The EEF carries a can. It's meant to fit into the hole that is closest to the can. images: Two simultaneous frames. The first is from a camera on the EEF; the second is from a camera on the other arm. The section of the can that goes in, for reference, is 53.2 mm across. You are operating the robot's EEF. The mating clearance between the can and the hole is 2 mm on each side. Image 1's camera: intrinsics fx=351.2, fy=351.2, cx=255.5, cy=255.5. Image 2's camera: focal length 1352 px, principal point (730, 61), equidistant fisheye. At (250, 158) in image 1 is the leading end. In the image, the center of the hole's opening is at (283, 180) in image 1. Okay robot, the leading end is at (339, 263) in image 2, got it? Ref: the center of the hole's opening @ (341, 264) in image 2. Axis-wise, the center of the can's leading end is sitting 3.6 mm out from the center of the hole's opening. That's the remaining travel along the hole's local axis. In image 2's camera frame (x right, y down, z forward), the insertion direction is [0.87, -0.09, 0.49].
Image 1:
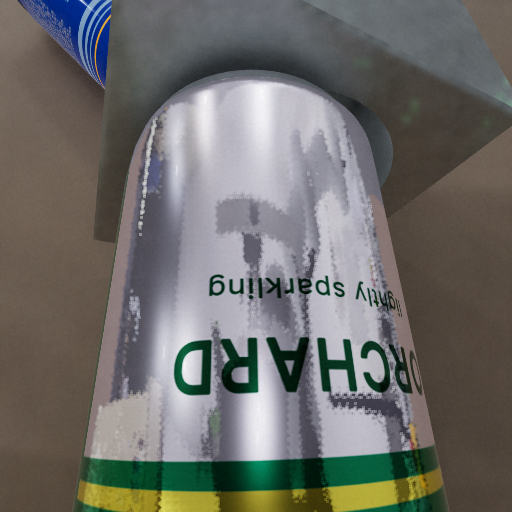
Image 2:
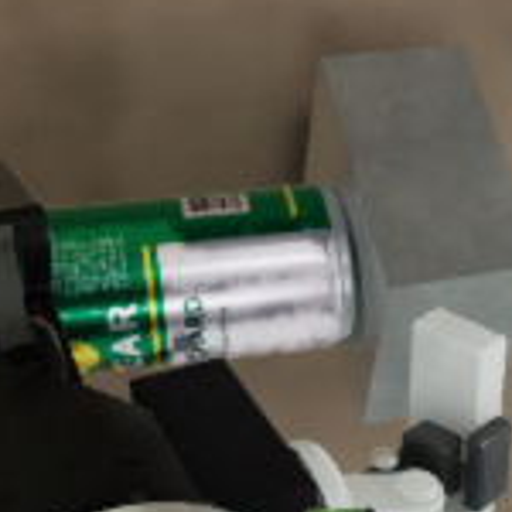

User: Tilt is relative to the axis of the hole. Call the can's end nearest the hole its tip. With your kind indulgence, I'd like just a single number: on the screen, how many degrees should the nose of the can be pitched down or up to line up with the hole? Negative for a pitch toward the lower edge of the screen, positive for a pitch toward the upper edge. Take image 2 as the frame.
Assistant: +2.0°
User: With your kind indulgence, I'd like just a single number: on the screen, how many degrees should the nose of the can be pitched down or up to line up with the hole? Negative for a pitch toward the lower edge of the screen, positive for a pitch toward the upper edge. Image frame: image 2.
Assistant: +2.0°
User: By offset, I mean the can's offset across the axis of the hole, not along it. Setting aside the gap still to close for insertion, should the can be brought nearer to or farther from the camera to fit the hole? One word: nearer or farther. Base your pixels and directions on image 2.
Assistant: farther
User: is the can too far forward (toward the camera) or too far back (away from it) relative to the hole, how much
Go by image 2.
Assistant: too far forward, 15 mm
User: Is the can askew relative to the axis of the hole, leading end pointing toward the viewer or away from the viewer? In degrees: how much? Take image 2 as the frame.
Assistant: 2.5° toward
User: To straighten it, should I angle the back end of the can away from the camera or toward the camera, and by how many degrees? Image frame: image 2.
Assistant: Toward the camera, 2.5 degrees
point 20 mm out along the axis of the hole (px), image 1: (289, 243)
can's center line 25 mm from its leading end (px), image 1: (253, 253)
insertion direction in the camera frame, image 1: [-0.03, -0.88, 0.47]
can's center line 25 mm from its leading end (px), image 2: (264, 271)
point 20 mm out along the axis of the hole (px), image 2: (283, 272)
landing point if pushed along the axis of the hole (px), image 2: (350, 261)
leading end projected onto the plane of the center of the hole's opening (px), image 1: (250, 147)
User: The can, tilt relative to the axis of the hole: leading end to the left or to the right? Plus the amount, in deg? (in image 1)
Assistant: 0.5° right
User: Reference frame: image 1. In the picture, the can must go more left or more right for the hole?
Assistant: More right
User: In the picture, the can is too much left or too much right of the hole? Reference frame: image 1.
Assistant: Too much left
